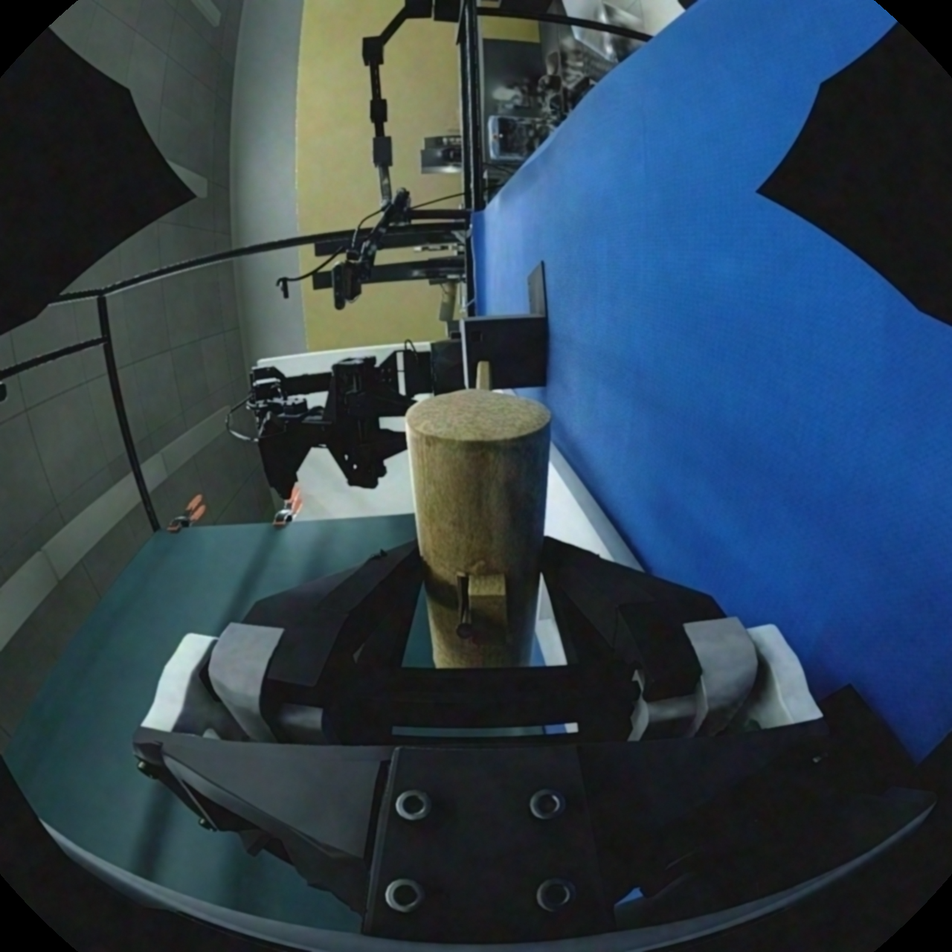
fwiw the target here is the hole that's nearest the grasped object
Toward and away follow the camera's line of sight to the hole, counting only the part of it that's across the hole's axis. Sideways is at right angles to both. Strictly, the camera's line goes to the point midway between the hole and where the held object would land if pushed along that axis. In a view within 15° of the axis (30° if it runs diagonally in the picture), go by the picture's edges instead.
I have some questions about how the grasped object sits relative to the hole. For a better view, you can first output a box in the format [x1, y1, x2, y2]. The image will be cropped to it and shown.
[430, 320, 530, 420]
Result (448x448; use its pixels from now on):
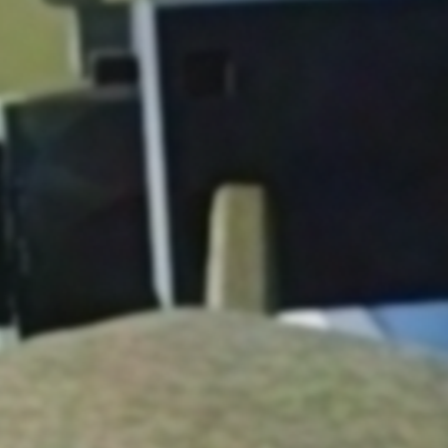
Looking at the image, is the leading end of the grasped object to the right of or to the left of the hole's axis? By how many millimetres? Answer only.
Right, 6.5 mm
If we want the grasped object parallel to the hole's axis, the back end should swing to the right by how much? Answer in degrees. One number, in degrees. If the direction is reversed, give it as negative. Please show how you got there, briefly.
Leading end at (246, 222)
50 mm back along its center line: (246, 287)
If it were straight, that would be at (284, 284)
The difference has a component of 34.2 px to the left
At about 5.36 px/mm, that's 34.2 / 5.36 = 6.4 mm
Its back end leans asin(6.4 / 50) = 7° that way, so its leading end points to the right
Answer: 7
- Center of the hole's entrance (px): (217, 232)
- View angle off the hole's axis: 16 deg
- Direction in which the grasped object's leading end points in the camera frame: [0.02, -0.48, 0.88]
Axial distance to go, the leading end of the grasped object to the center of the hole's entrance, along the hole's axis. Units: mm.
Hard to tell at this size: probably 0 to 20 mm. A closer look would settle it.
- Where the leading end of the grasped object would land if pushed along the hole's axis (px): (238, 209)
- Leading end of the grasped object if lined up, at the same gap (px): (224, 245)
